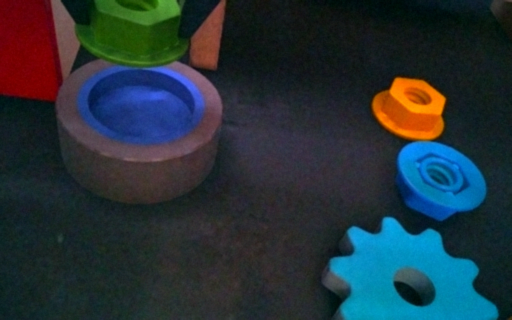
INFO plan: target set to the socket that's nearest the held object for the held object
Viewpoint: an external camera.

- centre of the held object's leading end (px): (133,35)
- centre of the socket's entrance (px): (142,100)
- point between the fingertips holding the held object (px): (142,20)
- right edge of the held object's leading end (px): (188,43)
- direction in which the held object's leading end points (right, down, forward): [-0.25, 0.68, 0.68]

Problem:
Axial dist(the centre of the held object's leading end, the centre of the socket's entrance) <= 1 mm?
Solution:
no
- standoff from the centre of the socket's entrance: 23.8 mm
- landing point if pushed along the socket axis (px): (132,94)
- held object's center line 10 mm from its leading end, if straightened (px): (133,6)

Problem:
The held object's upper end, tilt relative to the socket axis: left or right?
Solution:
right

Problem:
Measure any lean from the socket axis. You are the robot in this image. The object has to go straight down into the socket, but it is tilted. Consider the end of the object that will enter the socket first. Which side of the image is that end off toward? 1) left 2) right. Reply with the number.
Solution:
1

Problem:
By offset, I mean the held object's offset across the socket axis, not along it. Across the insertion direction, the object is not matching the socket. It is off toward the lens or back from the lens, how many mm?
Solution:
Back from the lens, 3.1 mm.
